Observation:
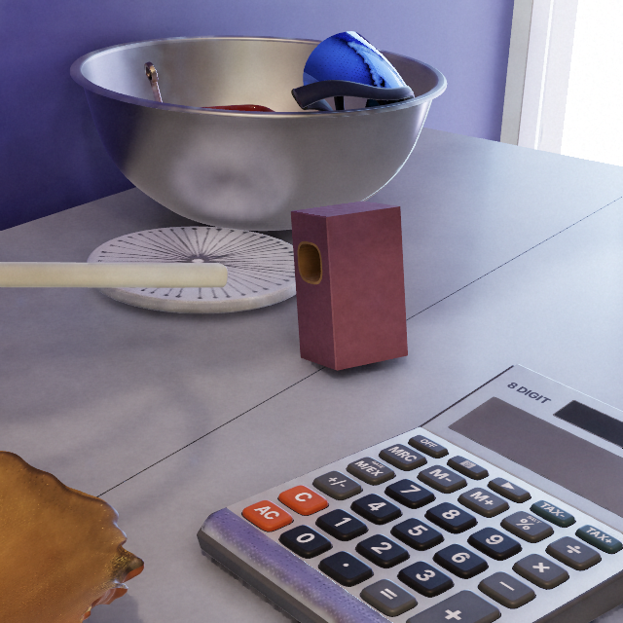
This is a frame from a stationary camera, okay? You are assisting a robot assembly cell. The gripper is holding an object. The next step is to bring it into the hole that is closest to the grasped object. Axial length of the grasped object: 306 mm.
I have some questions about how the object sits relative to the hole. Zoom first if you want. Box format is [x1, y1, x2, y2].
[120, 120, 380, 380]
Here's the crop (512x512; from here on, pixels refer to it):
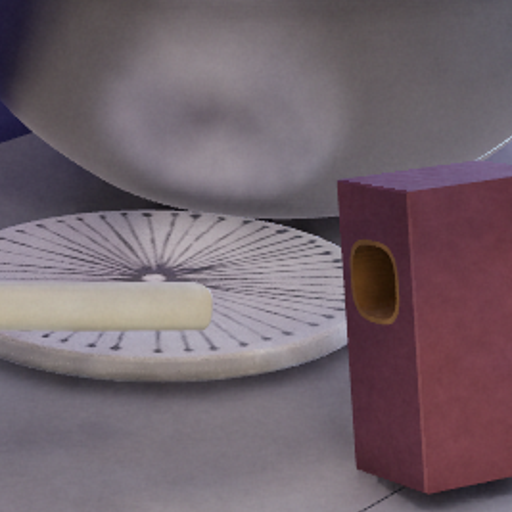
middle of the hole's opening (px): (374,281)
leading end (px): (202,306)
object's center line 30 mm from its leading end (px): (58,310)
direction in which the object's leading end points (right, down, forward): [0.86, -0.04, 0.52]
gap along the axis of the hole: 41.8 mm
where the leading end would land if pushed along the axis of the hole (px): (389,275)
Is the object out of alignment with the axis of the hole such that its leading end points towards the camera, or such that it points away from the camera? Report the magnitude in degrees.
away, 2°
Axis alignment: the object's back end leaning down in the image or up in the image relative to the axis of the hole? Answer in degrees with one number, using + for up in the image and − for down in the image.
7
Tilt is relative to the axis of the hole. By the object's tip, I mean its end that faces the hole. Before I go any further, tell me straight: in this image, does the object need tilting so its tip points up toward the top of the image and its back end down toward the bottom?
Yes
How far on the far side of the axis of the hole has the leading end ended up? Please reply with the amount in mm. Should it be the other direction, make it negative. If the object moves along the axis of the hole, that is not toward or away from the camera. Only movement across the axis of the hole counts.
-6.5
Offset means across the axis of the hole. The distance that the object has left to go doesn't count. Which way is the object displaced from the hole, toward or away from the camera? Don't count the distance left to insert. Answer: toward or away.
toward
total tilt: 7°
